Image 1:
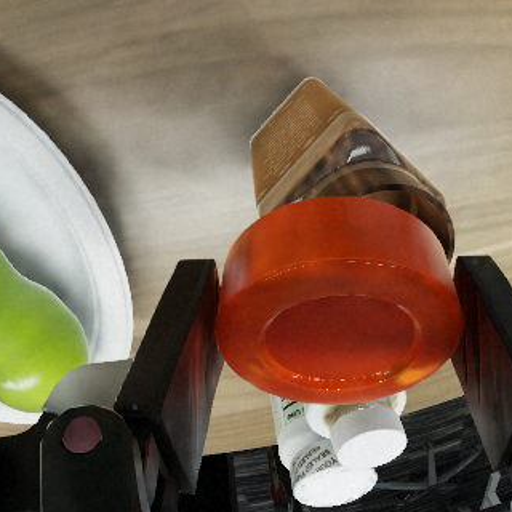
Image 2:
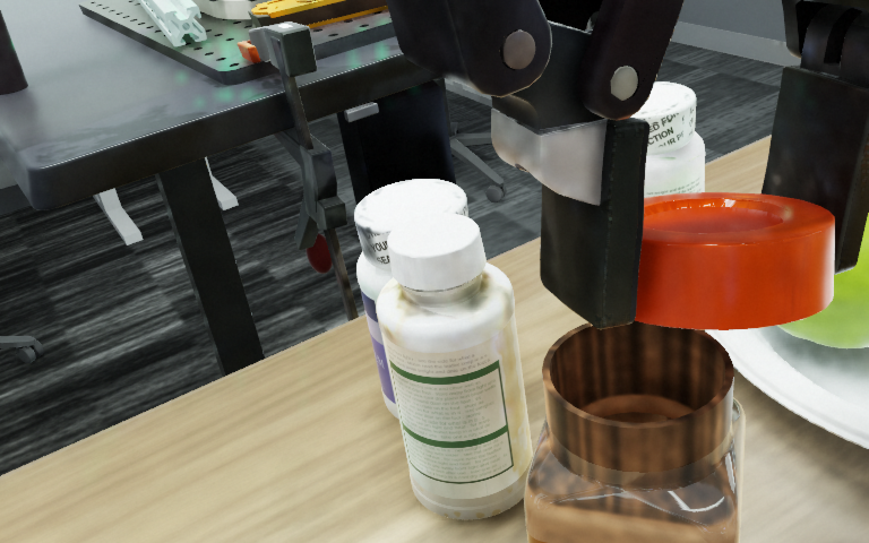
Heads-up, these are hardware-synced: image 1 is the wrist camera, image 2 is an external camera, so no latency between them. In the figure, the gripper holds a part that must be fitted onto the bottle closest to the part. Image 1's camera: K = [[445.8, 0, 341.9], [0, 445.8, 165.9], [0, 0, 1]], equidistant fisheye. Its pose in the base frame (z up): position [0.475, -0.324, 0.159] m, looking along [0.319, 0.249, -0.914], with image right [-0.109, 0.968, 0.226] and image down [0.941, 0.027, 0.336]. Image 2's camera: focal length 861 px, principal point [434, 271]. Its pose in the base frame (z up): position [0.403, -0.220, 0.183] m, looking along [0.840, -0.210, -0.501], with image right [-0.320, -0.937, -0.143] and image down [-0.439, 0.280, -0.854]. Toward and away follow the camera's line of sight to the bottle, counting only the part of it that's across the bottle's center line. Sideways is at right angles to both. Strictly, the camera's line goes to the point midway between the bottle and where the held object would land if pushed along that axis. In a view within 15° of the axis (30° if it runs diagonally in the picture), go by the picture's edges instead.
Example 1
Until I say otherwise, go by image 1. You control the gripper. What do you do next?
Swing the part's back end 13° right and 7° closer to the camera, pivoting on its leading end. Shift the part 12 mm right and 9 mm farther from the camera. Then guide it straight on.
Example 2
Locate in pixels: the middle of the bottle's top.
[383, 257]
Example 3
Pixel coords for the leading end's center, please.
[336, 286]
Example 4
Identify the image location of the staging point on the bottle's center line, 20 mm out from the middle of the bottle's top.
[414, 308]
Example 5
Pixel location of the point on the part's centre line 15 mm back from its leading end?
[341, 348]
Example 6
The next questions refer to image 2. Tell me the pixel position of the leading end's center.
[706, 290]
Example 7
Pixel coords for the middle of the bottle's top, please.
[635, 366]
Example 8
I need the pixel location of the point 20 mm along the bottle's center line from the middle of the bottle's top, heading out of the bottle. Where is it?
[632, 282]
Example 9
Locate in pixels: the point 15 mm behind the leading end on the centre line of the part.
[707, 215]
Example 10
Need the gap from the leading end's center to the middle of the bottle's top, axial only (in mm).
14 mm
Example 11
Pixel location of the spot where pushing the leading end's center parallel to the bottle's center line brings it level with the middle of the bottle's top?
[705, 350]
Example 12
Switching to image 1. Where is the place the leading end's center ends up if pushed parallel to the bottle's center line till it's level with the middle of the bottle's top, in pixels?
[322, 250]
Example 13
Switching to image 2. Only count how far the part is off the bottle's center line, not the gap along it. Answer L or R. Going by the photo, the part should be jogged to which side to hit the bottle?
L
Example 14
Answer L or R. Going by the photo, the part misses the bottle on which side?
R
